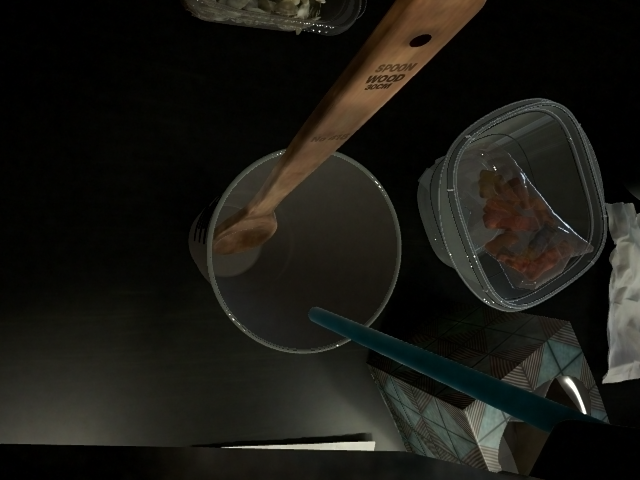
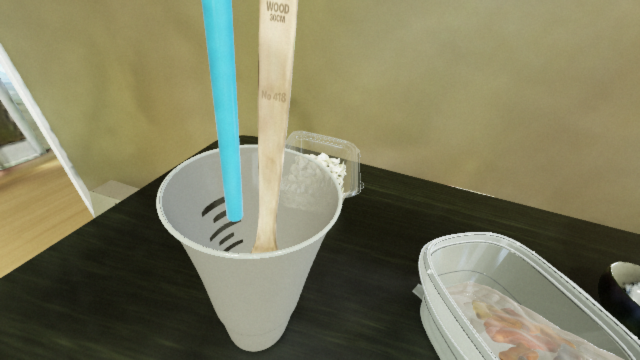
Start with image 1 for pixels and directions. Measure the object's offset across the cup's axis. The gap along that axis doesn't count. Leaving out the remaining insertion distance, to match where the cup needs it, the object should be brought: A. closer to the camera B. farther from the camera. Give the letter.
A
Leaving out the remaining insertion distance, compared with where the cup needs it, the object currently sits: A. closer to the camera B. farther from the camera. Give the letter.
B
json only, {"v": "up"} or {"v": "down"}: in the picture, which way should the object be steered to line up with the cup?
{"v": "up"}
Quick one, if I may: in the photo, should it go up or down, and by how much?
Up, 28.3 mm
